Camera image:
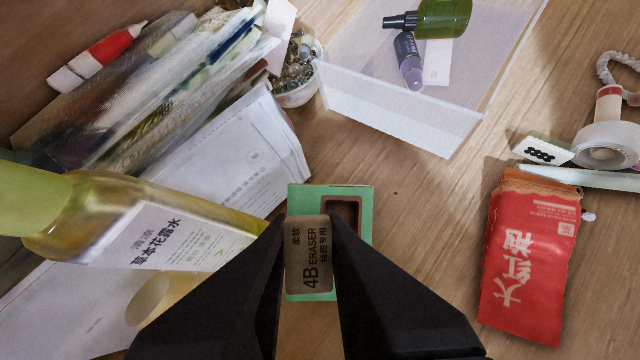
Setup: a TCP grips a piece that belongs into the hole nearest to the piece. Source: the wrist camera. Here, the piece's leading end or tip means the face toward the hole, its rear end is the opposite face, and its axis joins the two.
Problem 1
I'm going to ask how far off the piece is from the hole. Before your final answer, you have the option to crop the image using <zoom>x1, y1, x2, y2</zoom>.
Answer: <zoom>190, 150, 370, 330</zoom>
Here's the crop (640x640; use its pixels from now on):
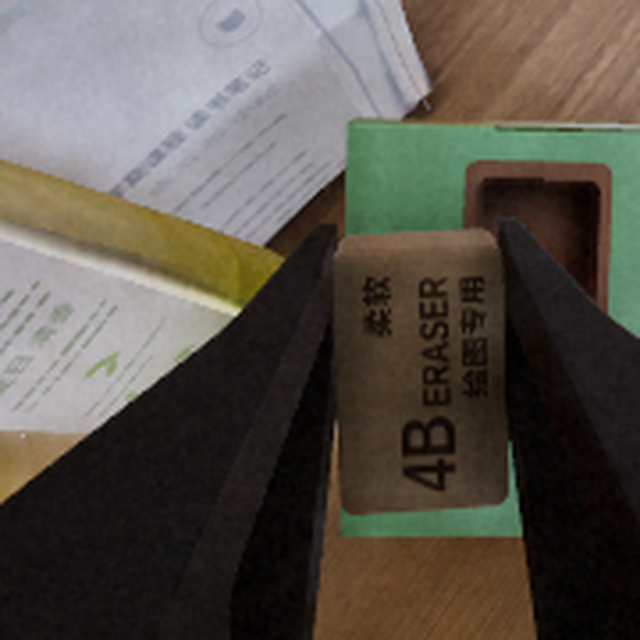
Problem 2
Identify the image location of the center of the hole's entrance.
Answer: (535, 275)
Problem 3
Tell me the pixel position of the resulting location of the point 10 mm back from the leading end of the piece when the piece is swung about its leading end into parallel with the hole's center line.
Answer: (420, 373)
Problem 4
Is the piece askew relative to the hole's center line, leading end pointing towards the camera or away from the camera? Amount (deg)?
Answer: towards, 0.1 degrees
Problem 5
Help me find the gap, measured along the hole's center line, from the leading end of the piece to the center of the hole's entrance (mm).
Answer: 33.7 mm
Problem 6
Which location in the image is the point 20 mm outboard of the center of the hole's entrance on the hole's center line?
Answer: (551, 305)
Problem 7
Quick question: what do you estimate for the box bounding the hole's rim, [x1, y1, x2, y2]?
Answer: [471, 178, 601, 370]
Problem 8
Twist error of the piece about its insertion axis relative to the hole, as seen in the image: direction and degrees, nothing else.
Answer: counterclockwise 3.3°
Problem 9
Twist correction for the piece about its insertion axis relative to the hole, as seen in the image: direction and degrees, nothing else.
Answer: clockwise 3.3°
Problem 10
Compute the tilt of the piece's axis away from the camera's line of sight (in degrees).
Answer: 20.5 degrees
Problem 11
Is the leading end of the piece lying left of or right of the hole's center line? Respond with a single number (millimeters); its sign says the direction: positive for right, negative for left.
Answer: -23.3
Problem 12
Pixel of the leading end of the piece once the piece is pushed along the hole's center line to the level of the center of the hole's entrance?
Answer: (422, 288)
